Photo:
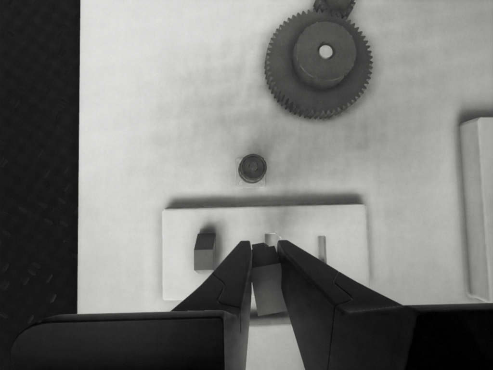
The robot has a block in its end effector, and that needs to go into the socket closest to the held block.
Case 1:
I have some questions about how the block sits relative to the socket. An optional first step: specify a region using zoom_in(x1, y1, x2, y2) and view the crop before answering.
zoom_in(210, 210, 310, 310)
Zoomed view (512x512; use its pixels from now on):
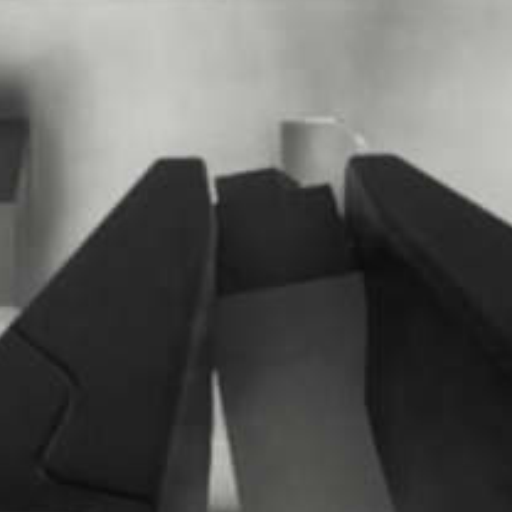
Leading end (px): [268, 249]
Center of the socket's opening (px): [325, 204]
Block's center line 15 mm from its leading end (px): [286, 333]
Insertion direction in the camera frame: [-0.04, 0.05, 1.00]
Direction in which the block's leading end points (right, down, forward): [-0.04, -0.19, 0.98]
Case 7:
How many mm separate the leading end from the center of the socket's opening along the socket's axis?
Hard to tell when looking along the axis: roughly 12 to 27 mm. A side view would help.
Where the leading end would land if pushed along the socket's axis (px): [252, 212]
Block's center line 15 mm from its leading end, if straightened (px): [285, 292]
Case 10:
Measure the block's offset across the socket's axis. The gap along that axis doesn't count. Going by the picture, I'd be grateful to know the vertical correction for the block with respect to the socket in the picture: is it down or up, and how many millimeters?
Up, 0.8 mm
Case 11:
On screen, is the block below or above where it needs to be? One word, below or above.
below
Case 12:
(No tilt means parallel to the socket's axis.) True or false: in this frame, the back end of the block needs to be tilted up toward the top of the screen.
True
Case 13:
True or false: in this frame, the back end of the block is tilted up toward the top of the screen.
False
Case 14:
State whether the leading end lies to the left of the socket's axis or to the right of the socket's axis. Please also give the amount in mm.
8.1 mm left
